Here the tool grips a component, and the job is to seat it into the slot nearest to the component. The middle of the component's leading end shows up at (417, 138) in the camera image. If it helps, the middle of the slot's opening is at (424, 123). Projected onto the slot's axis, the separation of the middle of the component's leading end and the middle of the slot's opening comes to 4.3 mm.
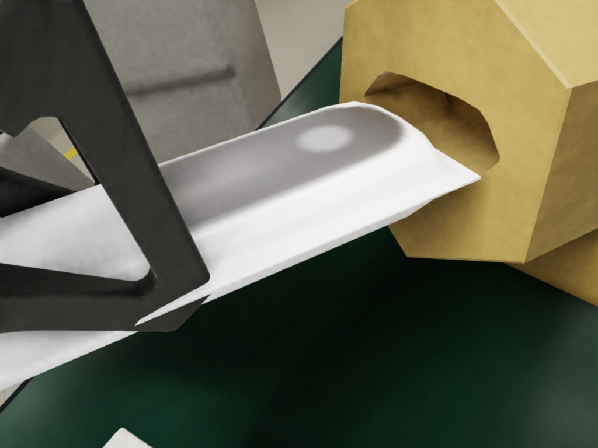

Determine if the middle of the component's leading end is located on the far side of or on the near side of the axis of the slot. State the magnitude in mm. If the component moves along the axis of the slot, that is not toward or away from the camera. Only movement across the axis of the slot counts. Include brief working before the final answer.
Leading end at (417, 138), slot at (424, 123)
Gap along the axis ≈ 4.3 mm
Pushed straight in, it lands at (428, 134)
Its miss has a component of 0.5 px to the near side
Scale that way ≈ 2.34 px/mm
Offset = 0.5 / 2.34 = 0.2 mm
So: 0.2 mm to the near side
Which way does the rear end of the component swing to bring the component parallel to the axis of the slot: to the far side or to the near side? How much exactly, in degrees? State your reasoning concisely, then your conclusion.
If it were straight, the component would be seen about 49° from end-on
It's seen about 59° from end-on
Its rear end leans 59 - 49 = 10° to the far side, so its leading end points to the near side
So: 10° to the near side
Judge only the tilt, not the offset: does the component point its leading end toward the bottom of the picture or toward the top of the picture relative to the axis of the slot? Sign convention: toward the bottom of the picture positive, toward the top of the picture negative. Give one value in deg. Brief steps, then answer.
Leading end at (417, 138)
50 mm back along its center line: (260, 197)
If it were straight, that would be at (267, 182)
The difference has a component of 13.4 px toward the bottom of the picture
At about 3.91 px/mm, that's 13.4 / 3.91 = 3.4 mm
Its rear end leans asin(3.4 / 50) = 4° that way, so its leading end points toward the top of the picture
So: -4
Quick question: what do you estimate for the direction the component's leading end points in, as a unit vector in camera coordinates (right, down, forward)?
[0.88, -0.36, 0.30]
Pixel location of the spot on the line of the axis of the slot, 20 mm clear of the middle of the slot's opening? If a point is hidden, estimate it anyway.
(370, 138)
